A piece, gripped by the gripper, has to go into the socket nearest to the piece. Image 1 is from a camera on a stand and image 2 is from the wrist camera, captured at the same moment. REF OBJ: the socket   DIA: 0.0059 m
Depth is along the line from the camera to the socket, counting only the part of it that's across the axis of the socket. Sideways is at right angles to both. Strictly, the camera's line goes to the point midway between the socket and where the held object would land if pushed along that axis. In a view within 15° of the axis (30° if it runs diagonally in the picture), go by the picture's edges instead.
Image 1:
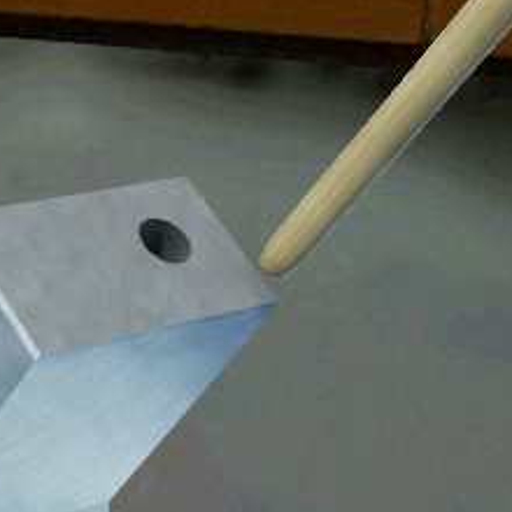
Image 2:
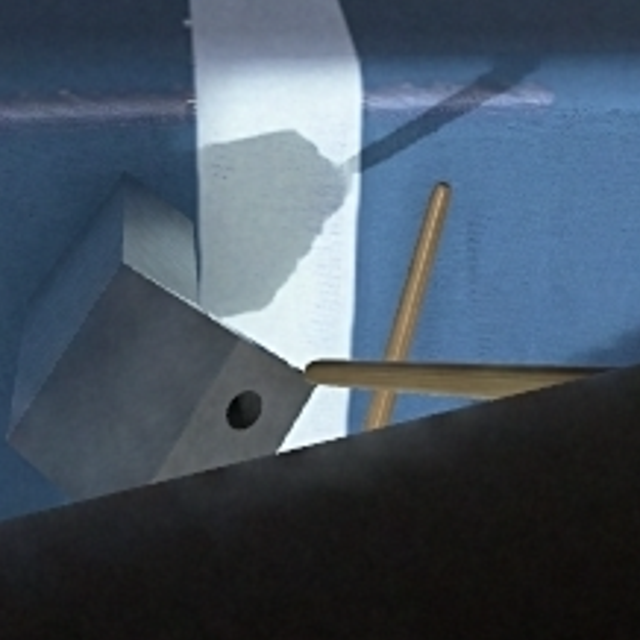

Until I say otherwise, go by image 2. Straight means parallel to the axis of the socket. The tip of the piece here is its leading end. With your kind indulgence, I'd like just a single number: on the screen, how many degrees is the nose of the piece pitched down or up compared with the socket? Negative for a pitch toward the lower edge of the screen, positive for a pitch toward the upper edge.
-15°

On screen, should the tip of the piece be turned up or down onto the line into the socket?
up

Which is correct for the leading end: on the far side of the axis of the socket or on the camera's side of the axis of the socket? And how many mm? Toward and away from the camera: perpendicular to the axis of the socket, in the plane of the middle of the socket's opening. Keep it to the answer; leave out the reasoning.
5.8 mm to the far side

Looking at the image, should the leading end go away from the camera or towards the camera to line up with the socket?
towards

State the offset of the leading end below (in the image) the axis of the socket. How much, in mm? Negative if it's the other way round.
-9.5

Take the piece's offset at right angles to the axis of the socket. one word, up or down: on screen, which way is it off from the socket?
up
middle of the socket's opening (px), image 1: (165, 240)
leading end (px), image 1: (268, 272)
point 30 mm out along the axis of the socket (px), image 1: (329, 23)
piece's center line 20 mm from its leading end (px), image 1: (399, 120)
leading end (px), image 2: (309, 371)
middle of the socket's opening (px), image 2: (244, 410)
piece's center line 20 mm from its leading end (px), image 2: (392, 376)
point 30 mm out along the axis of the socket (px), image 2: (359, 490)
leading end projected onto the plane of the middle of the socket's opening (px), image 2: (307, 370)
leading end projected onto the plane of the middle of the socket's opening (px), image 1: (265, 275)
